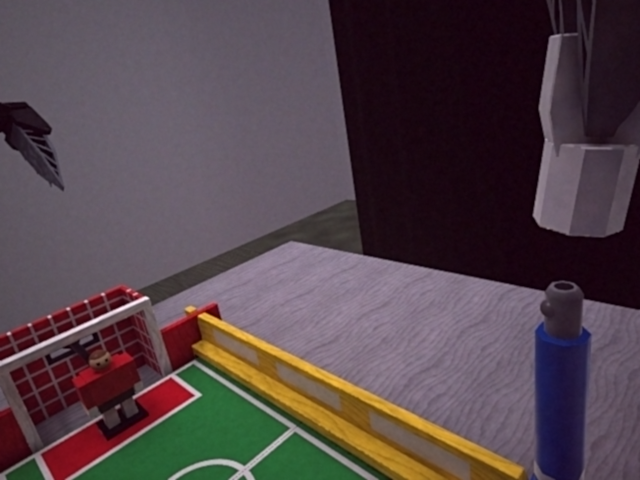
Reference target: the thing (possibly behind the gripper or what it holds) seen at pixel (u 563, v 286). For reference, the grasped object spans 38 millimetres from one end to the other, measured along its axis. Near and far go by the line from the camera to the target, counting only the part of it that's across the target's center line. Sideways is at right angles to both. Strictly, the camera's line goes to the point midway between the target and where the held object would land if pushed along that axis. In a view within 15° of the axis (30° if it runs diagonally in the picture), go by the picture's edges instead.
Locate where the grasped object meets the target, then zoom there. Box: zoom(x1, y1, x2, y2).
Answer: zoom(360, 120, 640, 400)
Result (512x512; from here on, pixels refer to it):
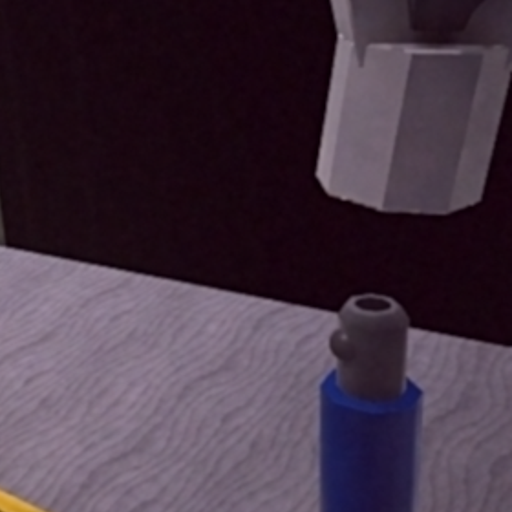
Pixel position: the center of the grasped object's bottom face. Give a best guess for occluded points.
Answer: (393, 189)
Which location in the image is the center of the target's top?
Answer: (372, 304)
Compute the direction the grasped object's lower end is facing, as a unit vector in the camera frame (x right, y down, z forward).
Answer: [0.03, 0.93, 0.37]
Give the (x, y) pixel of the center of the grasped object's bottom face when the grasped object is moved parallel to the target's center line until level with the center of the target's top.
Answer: (388, 330)
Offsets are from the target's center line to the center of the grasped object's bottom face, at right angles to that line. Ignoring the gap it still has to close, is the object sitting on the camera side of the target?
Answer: Yes
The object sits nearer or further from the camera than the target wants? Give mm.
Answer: Nearer, 7.1 mm.
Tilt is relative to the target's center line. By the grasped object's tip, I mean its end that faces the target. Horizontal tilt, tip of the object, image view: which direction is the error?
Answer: Left
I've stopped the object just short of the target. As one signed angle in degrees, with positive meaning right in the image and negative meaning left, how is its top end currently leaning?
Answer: 8°
